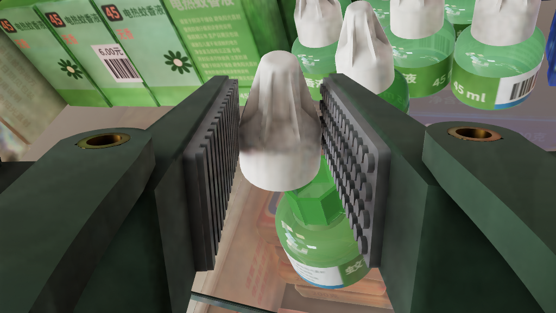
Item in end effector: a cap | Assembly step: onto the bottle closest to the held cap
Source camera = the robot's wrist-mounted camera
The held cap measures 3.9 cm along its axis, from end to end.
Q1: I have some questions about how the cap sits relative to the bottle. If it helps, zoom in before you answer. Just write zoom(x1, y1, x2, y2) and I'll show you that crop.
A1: zoom(140, 10, 410, 280)
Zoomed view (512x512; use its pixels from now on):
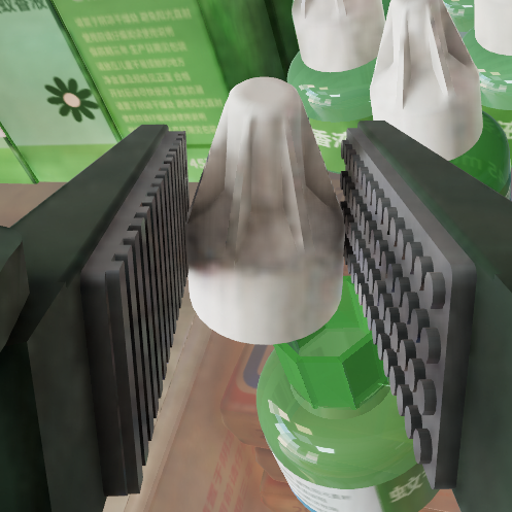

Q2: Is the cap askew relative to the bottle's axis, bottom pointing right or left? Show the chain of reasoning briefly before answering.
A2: Bottom at [265, 287]
30 mm back along its center line: [264, 145]
If it were straight, that would be at [215, 160]
The difference has a component of 50.9 px right
At about 6.74 px/mm, that's 50.9 / 6.74 = 7.6 mm
Its upper end leans asin(7.6 / 30) = 15° that way, so its bottom points left
Answer: left

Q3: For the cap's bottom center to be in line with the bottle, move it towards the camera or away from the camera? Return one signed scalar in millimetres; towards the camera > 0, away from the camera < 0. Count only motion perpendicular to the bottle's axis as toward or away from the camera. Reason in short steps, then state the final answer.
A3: Bottom at [265, 287], bottle at [324, 317]
Gap along the axis ≈ 11.0 mm
Pushed straight on, it lands at [280, 324]
Its miss has a component of 8.2 px away from the camera
Scale that way ≈ 4.15 px/mm
Offset = 8.2 / 4.15 = 2.0 mm
Answer: 2.0

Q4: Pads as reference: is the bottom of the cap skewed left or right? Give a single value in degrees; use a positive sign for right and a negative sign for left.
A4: 0

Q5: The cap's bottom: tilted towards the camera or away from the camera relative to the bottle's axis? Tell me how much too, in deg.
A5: towards, 1°
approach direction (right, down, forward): [0.25, 0.64, 0.73]
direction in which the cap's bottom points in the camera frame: [0.01, 0.72, 0.70]
